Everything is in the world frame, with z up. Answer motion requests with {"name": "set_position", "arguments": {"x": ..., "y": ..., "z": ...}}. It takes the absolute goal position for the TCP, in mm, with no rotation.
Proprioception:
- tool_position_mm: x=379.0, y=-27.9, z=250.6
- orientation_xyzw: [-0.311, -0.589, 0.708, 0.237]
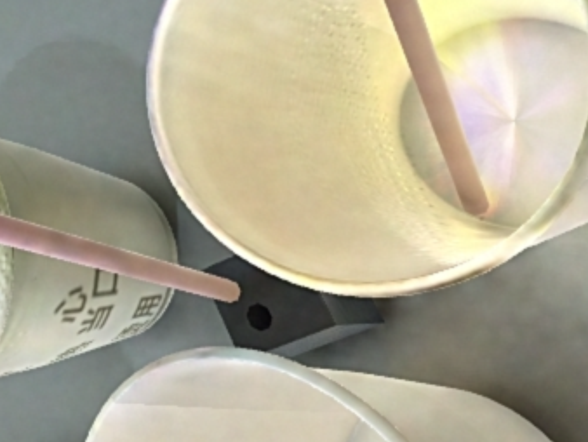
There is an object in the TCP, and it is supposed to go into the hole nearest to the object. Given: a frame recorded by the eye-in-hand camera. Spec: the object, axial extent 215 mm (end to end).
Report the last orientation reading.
[-0.311, -0.589, 0.708, 0.237]
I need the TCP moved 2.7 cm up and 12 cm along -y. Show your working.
Now at x=379.0, y=-27.9, z=250.6
Move by x=0.0, y=-120.0, z=27.0
x: 379.0 + 0.0 = 379.0
y: -27.9 - 120.0 = -147.9
z: 250.6 + 27.0 = 277.6
Answer: {"name": "set_position", "arguments": {"x": 379.0, "y": -147.9, "z": 277.6}}
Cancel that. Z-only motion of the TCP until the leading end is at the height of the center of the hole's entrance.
{"name": "set_position", "arguments": {"x": 379.0, "y": -27.9, "z": 240.6}}
